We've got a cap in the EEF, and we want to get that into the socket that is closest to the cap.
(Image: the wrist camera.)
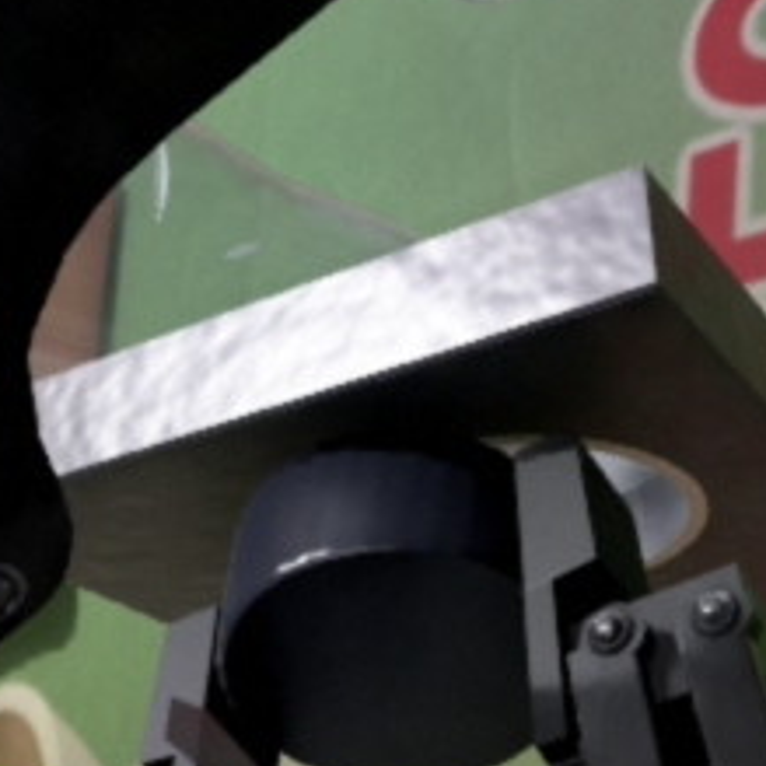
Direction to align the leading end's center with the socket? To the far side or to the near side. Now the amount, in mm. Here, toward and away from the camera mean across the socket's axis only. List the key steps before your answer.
Leading end at [406, 556], socket at [510, 525]
Gap along the axis ≈ 8.2 mm
Pushed straight in, it lands at [405, 493]
Its miss has a component of 34.8 px to the near side
Scale that way ≈ 3.33 px/mm
Offset = 34.8 / 3.33 = 10.5 mm
Final answer: far side, 10.5 mm
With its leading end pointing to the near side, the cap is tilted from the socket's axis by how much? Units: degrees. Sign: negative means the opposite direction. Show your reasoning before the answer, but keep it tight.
If it were straight, the cap would be seen about 68° from end-on
It's seen about 45° from end-on
Its back end leans 68 - 45 = 23° to the near side, so its leading end points to the far side
Final answer: -23
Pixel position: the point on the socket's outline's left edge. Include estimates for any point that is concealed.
[331, 530]
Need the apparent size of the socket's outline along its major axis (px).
357 px
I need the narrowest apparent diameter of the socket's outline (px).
145 px
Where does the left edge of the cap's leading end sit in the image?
[235, 559]
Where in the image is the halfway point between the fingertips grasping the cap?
[391, 583]
